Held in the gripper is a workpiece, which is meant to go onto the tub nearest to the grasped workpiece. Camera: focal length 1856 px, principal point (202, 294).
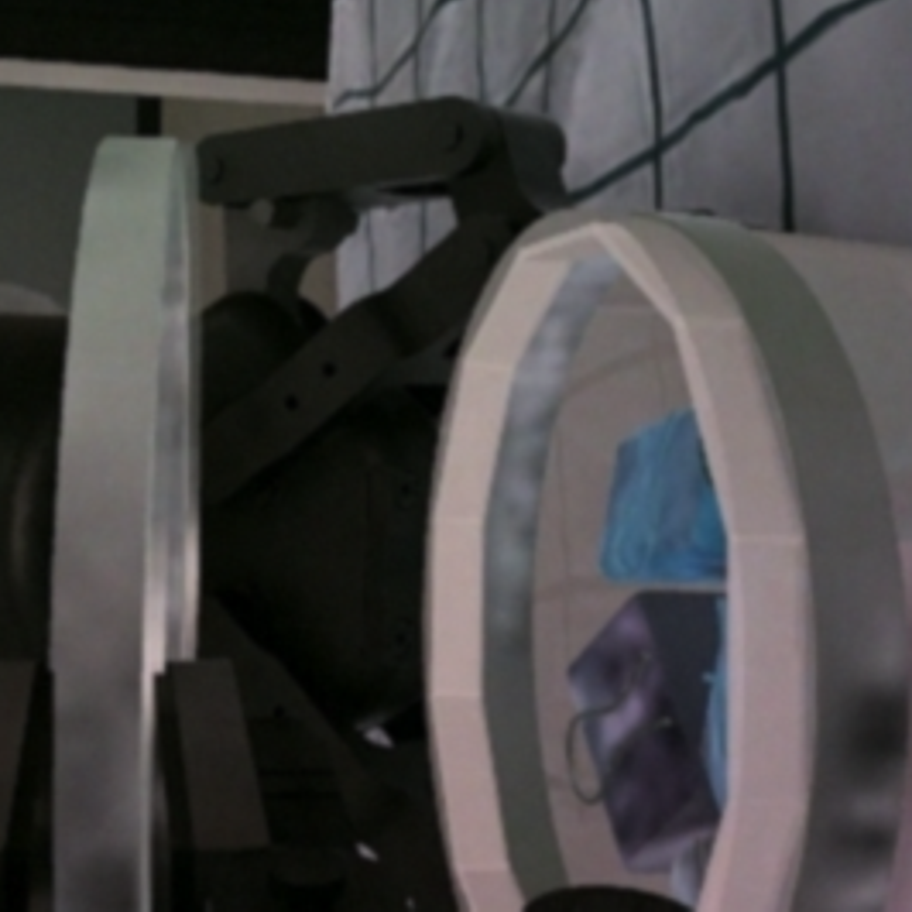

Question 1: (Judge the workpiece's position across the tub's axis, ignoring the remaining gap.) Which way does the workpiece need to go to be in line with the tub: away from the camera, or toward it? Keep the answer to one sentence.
It needs to go away from the camera.
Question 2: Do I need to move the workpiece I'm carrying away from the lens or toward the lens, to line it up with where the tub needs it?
I need to move it away from the lens.
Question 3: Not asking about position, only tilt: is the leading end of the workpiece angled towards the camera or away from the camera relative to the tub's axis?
towards
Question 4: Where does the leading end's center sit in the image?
(185, 611)
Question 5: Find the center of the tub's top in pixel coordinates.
(551, 623)
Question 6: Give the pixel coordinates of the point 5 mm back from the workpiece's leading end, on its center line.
(139, 610)
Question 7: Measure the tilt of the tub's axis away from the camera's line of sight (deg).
69°
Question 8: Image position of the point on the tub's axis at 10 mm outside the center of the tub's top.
(469, 621)
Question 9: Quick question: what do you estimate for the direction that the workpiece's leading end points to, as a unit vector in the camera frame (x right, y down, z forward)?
[1.00, 0.02, -0.03]
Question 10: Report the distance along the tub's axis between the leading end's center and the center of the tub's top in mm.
44.6 mm
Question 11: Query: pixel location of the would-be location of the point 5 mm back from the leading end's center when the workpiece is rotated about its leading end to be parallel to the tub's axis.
(139, 610)
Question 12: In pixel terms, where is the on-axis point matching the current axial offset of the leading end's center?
(174, 615)
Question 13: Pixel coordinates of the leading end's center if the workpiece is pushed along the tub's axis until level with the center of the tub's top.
(574, 619)
